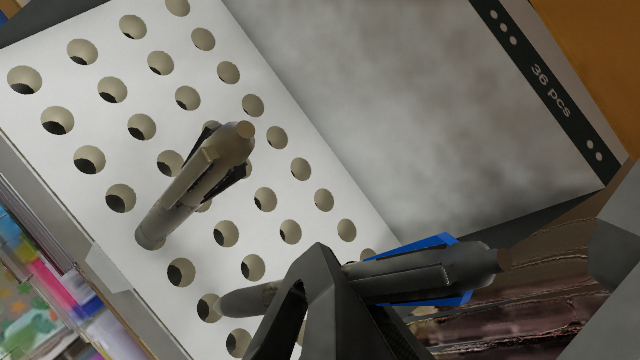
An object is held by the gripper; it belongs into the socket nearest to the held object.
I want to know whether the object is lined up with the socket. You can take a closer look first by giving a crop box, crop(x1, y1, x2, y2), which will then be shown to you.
crop(160, 240, 260, 340)
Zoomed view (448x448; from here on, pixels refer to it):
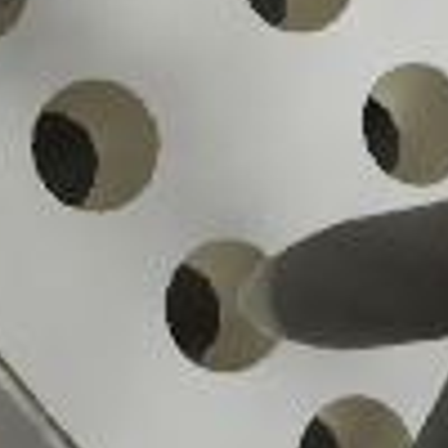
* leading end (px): (250, 302)
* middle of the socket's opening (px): (228, 305)
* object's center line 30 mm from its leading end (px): (400, 277)
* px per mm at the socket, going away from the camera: 10.6
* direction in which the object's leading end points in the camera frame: [-0.56, 0.25, 0.79]
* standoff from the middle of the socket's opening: 0 mm
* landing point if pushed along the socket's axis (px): (249, 302)

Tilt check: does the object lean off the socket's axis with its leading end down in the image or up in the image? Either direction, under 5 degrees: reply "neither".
neither

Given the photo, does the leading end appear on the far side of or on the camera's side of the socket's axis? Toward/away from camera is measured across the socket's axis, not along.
far side

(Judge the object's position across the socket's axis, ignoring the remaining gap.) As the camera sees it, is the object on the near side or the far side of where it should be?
the far side
